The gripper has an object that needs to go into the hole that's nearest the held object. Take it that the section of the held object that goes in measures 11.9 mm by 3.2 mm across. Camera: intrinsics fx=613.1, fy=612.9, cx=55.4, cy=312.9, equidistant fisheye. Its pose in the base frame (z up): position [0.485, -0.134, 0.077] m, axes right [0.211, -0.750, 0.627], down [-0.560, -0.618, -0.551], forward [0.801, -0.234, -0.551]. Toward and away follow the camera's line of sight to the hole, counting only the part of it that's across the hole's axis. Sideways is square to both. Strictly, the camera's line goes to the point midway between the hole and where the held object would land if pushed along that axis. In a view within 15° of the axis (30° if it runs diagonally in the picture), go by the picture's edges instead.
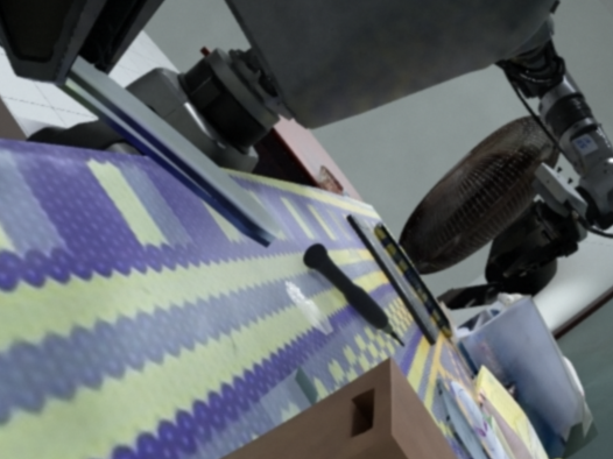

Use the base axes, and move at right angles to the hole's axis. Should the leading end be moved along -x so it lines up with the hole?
no
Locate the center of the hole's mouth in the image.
(361,412)
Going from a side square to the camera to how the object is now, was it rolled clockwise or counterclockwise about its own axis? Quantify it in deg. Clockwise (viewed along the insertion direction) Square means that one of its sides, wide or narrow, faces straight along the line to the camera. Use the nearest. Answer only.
14° clockwise
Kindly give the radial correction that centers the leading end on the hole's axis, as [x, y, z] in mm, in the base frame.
[6.1, -2.2, -6.8]
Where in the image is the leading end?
(274,237)
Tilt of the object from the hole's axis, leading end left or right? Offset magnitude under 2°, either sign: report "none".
right
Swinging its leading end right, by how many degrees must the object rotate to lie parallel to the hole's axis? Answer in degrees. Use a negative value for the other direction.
-9
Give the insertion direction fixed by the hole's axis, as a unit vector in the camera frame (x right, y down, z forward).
[0.64, 0.77, -0.05]
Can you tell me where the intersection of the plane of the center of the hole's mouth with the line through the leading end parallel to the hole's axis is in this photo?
(401,409)
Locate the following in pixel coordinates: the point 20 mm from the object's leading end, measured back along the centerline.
(155,136)
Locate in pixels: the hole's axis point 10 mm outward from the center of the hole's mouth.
(323,361)
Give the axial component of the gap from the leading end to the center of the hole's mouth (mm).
29
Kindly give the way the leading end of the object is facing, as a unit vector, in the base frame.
[-0.31, -0.94, 0.16]
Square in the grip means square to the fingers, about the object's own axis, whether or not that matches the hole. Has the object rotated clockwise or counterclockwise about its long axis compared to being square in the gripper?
counterclockwise
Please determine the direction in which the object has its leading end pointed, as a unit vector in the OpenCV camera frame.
[0.74, 0.66, -0.12]
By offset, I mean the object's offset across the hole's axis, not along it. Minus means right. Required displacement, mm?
5 mm
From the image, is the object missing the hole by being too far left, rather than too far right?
No
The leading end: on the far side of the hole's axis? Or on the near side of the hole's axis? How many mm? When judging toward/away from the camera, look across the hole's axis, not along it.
8 mm to the near side
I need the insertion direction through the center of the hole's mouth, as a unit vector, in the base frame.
[-0.33, -0.94, 0.00]
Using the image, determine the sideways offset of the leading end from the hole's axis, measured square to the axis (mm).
9
